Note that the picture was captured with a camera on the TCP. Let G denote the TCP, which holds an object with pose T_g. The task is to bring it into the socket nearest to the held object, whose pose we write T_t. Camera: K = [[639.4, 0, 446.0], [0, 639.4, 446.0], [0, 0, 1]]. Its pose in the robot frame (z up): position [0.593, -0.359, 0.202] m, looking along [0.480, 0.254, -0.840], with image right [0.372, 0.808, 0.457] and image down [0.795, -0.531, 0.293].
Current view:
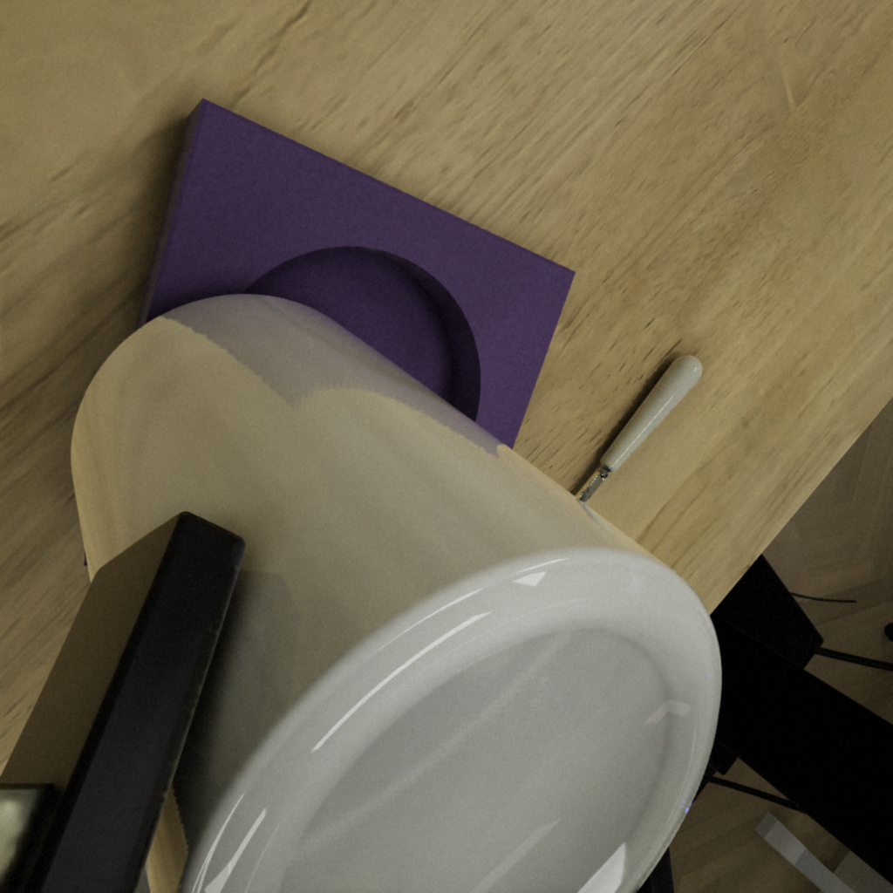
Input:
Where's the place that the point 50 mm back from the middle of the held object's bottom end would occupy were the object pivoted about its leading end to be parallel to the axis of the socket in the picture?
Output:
[297, 525]
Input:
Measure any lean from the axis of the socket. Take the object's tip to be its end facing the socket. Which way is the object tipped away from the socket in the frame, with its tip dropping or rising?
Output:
rising
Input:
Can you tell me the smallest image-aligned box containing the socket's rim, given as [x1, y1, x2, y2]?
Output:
[197, 247, 480, 536]
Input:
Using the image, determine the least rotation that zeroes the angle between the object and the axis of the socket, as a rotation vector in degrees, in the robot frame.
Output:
[0, -2, 0]
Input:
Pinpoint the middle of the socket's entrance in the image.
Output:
[353, 401]
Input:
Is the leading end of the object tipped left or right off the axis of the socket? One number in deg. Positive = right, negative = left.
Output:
-1.2
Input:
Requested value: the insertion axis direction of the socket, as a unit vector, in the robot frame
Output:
[0.00, 0.00, -1.00]
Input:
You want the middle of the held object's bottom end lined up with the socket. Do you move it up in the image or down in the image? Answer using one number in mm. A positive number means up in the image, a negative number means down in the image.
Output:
9.8
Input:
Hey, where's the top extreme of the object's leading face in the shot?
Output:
[233, 293]
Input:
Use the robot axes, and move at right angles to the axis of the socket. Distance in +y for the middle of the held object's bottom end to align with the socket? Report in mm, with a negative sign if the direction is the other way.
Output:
32.3
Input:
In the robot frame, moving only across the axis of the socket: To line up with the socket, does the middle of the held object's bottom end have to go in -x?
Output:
No
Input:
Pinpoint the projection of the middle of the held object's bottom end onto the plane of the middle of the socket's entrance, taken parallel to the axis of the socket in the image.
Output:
[247, 449]
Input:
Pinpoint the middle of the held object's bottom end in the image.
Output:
[249, 452]
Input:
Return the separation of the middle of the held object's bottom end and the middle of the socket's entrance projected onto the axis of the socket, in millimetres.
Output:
2.6 mm
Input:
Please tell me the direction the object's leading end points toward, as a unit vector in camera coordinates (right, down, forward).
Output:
[-0.47, -0.32, 0.82]
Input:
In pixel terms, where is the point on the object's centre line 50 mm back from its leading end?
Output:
[303, 531]
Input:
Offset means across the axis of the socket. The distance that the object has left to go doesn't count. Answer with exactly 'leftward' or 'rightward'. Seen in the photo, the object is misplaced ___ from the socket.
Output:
leftward
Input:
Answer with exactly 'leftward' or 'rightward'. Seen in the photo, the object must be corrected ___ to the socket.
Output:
rightward
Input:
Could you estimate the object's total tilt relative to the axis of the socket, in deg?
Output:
2.4 deg
